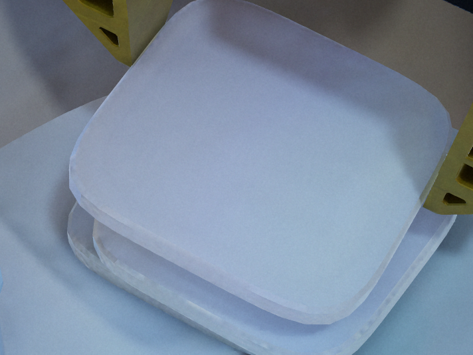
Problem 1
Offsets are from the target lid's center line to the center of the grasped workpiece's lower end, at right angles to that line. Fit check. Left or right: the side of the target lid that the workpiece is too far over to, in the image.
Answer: Left
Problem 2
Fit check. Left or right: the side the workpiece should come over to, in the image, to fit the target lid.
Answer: Right
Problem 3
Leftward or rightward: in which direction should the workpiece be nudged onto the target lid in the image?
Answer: Rightward
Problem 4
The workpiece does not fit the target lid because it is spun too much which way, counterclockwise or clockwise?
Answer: counterclockwise
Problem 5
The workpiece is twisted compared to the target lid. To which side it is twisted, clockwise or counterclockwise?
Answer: Counterclockwise
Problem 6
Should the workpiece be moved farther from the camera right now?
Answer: Yes
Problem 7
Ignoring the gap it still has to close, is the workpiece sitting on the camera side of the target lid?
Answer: Yes
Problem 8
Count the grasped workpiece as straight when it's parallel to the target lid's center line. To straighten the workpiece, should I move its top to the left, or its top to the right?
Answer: Top to the left
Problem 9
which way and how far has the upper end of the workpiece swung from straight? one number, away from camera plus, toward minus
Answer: -5°
